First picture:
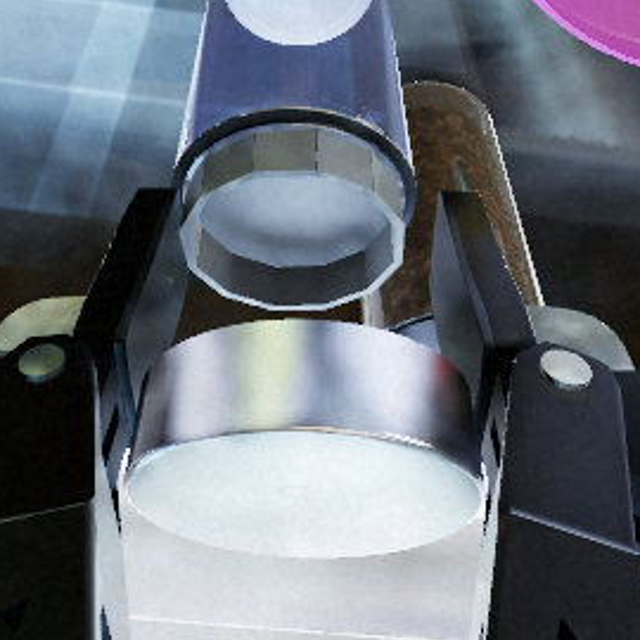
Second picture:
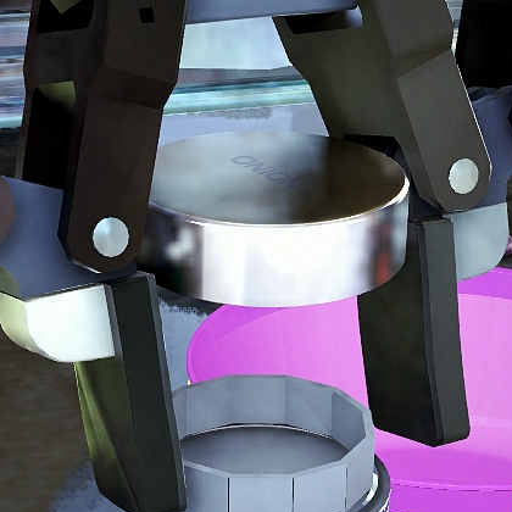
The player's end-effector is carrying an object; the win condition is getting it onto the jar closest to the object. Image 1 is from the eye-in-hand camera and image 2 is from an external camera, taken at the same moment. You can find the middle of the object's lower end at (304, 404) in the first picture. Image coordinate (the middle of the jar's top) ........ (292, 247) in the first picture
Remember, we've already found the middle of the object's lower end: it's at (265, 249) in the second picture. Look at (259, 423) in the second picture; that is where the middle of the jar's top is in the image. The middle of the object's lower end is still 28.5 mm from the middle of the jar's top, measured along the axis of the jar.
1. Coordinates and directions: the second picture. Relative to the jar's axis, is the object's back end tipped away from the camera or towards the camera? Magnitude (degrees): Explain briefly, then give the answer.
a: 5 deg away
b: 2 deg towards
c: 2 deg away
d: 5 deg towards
If it were straight, the object would be seen about 69° from end-on
It's seen about 67° from end-on
Its back end leans 69 - 67 = 2° towards the camera, so its leading end points away from the camera
Answer: b
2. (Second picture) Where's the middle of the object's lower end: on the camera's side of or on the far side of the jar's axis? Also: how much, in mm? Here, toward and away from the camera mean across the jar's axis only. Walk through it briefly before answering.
The second picture: leading end at (265, 249), jar at (259, 423)
The first picture: leading end at (304, 404), jar at (292, 247)
Let g be the gap along the axis, d the offset away from the second picture's camera, and s the offset to the right in the second picture
s ≈ 0.6 mm
In the second picture it looks 27.0 mm out along the axis: 0.89 g + 0.46 d = 27.0
In the first picture it looks 20.6 mm out along the axis: 0.79 g - 0.55 d + 0.27 s = 20.6
Solving: g = 28.4 mm, d = 3.7 mm
Answer: Far side, 3.7 mm
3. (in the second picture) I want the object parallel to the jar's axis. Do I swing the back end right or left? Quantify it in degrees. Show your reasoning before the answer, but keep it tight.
Leading end at (265, 249)
10 mm back along its center line: (267, 189)
If it were straight, that would be at (266, 188)
The difference has a component of 0.2 px right
At about 6.53 px/mm, that's 0.2 / 6.53 = 0.0 mm
Its back end leans asin(0.0 / 10) = 0° that way
Answer: 0 deg
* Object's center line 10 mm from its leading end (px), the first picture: (303, 483)
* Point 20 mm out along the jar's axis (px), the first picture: (289, 357)
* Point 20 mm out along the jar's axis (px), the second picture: (261, 309)
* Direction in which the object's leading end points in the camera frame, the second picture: [-0.02, 0.90, 0.44]
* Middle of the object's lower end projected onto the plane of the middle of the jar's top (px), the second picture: (263, 413)
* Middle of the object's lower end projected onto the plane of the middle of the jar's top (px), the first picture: (305, 236)
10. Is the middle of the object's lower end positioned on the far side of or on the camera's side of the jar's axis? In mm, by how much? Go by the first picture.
Camera's side, 3.0 mm
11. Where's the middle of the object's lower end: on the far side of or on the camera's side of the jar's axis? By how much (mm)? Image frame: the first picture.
Camera's side, 3.0 mm
